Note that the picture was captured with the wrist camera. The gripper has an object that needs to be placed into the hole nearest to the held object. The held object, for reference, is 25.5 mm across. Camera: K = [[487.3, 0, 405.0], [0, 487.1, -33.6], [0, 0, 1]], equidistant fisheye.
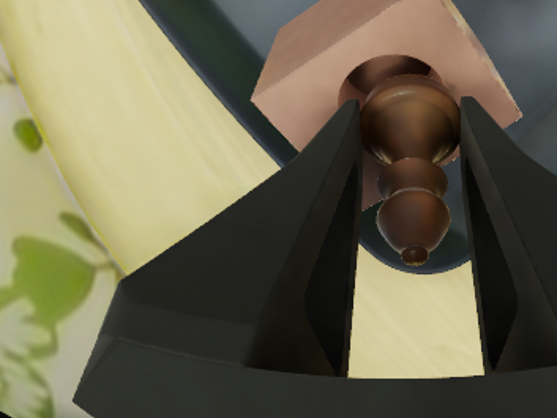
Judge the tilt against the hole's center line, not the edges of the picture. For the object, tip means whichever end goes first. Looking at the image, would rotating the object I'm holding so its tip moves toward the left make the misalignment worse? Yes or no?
No

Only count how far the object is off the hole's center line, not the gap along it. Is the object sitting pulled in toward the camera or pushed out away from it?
Pushed out away from the camera, 2 mm.

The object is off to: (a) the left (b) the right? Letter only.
b

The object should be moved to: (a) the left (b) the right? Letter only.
a

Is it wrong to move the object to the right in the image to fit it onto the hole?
Yes
